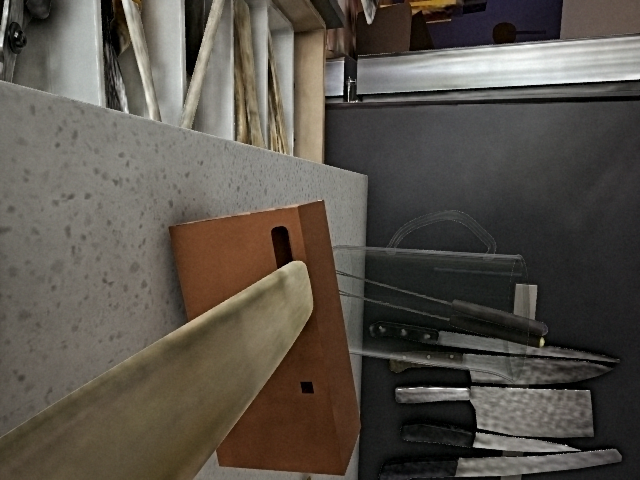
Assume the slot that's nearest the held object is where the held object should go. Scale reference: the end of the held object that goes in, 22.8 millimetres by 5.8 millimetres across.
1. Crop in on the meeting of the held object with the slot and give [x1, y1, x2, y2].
[170, 180, 430, 440]
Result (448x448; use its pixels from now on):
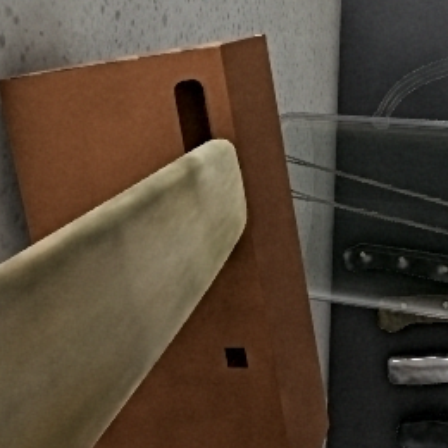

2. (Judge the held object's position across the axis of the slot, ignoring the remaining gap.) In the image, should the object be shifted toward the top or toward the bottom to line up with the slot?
Toward the top

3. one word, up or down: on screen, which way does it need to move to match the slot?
up

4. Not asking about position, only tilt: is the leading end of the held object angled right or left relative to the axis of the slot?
left

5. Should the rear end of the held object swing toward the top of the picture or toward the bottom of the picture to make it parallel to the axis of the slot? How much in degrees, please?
3.3° down

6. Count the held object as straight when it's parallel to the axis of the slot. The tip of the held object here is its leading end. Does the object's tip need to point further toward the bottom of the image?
No
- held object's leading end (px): (232, 179)
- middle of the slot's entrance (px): (195, 127)
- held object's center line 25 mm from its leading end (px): (204, 207)
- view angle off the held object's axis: 18.4°
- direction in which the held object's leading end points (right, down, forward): [0.19, -0.11, 0.98]
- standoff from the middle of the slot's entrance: 16 mm
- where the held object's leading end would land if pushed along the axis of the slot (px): (253, 162)
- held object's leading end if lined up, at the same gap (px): (169, 141)
